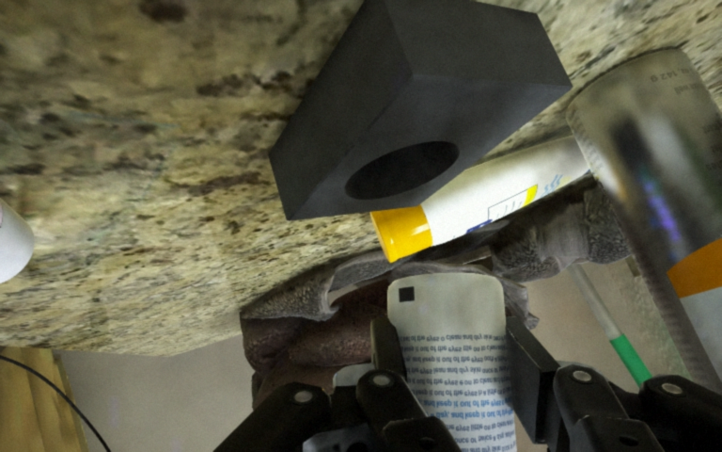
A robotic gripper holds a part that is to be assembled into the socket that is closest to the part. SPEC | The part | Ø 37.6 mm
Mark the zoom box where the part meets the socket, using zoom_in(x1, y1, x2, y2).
zoom_in(170, 0, 620, 450)
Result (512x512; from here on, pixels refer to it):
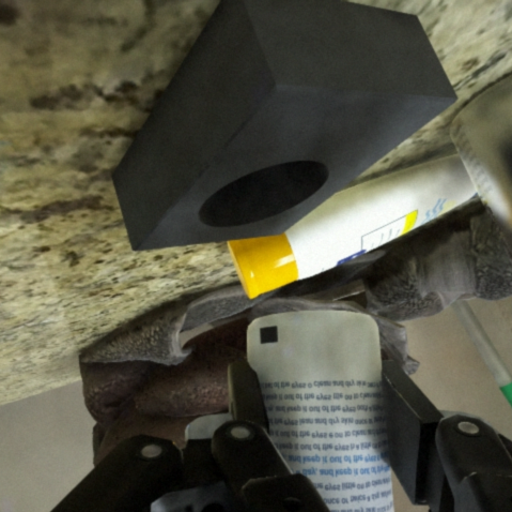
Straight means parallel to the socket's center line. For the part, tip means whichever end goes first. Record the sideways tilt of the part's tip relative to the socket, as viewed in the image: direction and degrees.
Right, 17°
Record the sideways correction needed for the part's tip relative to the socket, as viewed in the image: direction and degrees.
Left, 17°
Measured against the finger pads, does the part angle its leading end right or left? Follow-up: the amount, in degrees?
0 deg
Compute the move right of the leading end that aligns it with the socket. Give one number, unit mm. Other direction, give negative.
-1
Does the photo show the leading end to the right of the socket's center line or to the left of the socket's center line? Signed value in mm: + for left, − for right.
-1
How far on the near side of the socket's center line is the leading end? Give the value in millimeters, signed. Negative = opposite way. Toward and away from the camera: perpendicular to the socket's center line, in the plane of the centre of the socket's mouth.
-12
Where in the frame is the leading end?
(310, 318)
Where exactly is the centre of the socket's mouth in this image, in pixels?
(263, 196)
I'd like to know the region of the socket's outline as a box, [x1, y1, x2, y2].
[198, 160, 328, 227]
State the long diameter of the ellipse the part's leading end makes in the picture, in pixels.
123 px
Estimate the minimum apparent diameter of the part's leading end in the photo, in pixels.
17 px
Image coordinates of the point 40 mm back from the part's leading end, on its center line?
(318, 463)
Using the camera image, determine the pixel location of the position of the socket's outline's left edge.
(200, 220)
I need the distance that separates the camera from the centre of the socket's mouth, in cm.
16.3 cm
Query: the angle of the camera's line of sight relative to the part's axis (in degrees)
82 deg
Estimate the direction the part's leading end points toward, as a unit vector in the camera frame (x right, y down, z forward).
[-0.01, -0.97, 0.25]
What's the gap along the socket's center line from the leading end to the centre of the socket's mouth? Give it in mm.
36 mm
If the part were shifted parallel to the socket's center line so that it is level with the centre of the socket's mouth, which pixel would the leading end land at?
(270, 208)
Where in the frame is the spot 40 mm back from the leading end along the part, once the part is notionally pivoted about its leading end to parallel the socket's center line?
(361, 456)
